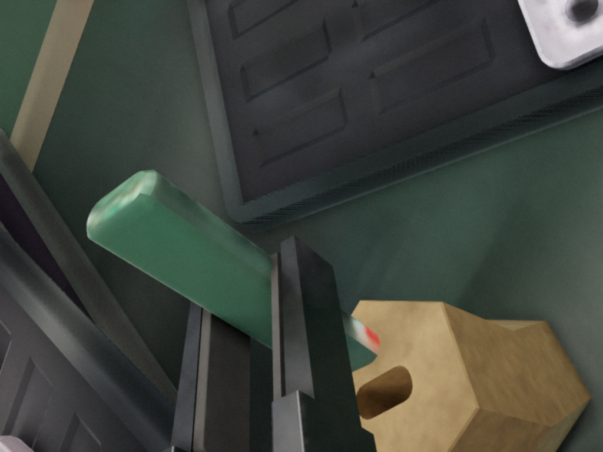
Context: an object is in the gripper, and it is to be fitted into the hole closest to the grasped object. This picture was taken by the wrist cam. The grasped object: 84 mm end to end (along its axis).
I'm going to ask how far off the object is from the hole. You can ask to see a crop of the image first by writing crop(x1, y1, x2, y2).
crop(110, 82, 480, 452)
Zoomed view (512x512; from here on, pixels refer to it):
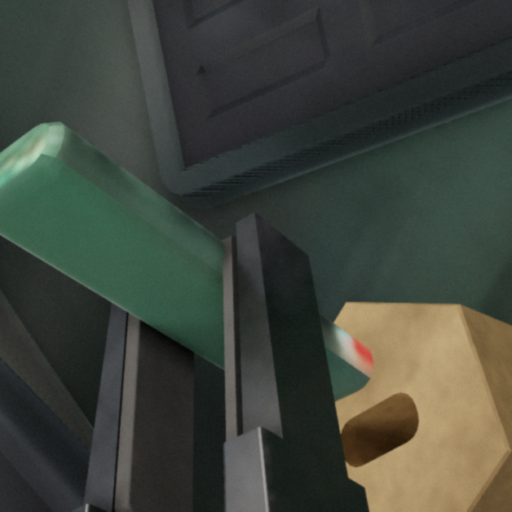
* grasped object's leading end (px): (334, 382)
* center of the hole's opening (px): (378, 430)
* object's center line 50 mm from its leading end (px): (164, 269)
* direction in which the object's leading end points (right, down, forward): [0.62, 0.51, 0.60]
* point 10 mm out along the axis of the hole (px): (346, 422)
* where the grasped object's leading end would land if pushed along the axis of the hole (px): (383, 396)
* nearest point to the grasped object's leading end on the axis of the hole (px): (327, 417)

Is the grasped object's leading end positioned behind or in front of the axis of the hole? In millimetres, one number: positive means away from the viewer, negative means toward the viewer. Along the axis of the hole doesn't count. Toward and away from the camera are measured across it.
+0.5

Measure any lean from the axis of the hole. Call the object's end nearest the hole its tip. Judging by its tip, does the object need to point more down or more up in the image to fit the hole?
up

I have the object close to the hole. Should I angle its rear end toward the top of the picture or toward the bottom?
Bottom

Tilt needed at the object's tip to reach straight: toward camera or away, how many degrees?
Toward, 3°

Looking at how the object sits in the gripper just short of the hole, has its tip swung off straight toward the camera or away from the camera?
Its tip has swung 3° away from the camera.

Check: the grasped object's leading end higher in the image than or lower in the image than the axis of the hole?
higher
